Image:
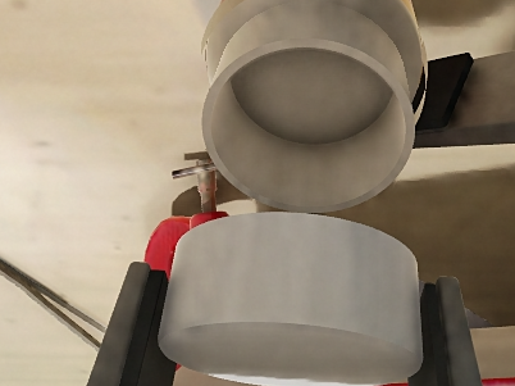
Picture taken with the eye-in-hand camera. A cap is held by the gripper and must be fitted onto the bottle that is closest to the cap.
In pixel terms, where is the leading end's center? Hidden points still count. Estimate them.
(295, 266)
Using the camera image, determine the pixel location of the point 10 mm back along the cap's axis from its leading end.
(292, 312)
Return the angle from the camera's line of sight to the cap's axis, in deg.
69 degrees
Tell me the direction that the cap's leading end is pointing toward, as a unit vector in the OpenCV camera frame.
[0.07, -0.80, 0.60]
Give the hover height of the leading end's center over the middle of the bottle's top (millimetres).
15.1 mm
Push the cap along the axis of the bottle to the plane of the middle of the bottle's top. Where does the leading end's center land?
(299, 217)
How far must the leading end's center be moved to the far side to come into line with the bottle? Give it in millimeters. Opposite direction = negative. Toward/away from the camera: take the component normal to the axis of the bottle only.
-24.6
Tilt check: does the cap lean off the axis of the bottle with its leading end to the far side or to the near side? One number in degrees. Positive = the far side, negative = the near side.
-20
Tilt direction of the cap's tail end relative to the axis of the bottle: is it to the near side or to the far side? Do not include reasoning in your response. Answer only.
far side
